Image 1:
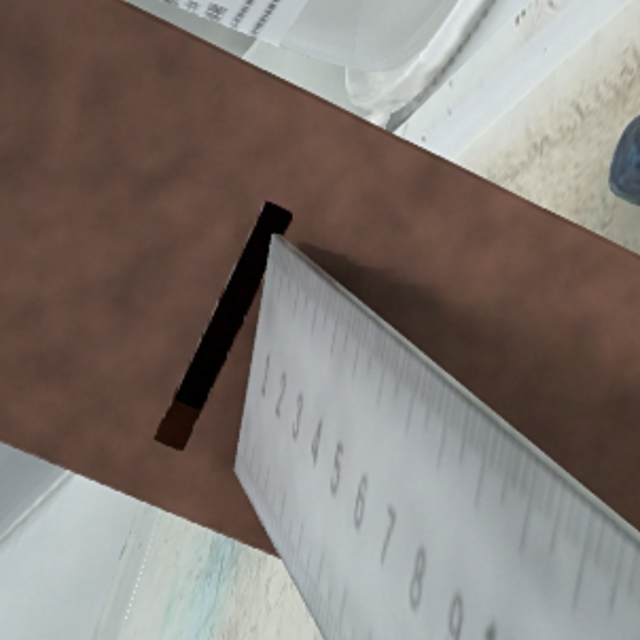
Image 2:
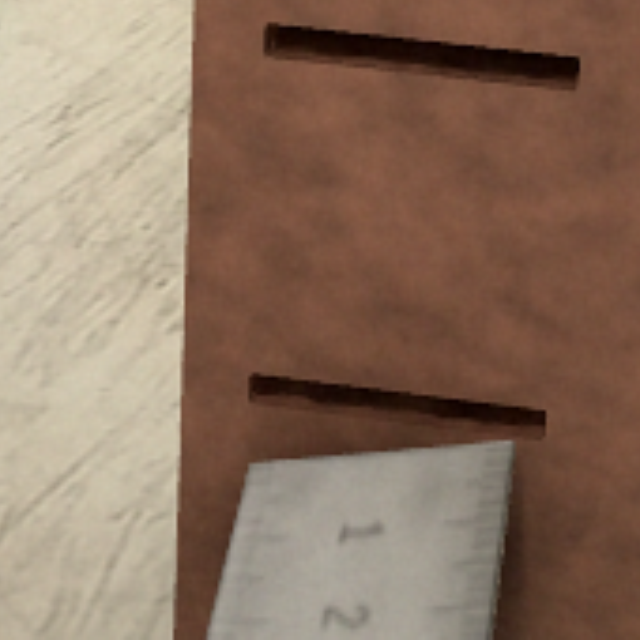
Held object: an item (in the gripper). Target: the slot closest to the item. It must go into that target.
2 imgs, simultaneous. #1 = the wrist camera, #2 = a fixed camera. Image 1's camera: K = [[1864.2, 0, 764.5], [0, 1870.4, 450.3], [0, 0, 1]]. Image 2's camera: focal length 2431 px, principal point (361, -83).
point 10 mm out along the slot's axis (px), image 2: (381, 468)
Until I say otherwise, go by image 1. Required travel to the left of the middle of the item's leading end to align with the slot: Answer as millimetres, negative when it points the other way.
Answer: 3.3
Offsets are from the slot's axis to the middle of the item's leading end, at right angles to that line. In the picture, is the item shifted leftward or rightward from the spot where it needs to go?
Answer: It's shifted rightward.
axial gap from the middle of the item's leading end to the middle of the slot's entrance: 1.7 mm
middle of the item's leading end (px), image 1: (257, 354)
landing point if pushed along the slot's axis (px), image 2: (383, 444)
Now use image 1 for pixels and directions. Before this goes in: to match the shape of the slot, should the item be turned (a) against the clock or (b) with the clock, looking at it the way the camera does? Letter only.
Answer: b
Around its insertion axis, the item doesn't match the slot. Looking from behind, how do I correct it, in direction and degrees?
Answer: Clockwise by 15°
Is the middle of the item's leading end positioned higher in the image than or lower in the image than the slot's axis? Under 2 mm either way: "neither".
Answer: lower
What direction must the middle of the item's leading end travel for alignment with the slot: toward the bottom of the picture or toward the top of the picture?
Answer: up
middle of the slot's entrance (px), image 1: (223, 326)
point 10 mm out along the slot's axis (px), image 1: (218, 337)
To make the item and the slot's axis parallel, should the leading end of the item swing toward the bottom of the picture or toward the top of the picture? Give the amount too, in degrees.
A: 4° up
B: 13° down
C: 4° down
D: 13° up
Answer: C
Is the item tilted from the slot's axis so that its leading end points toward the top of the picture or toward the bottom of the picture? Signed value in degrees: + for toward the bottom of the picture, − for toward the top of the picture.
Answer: -4
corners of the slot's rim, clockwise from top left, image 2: (250, 373), (547, 410), (544, 441), (248, 403)
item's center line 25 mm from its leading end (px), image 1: (294, 403)
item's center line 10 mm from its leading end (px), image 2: (366, 533)
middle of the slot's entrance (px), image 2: (396, 407)
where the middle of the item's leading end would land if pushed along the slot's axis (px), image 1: (257, 352)
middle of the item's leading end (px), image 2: (380, 455)
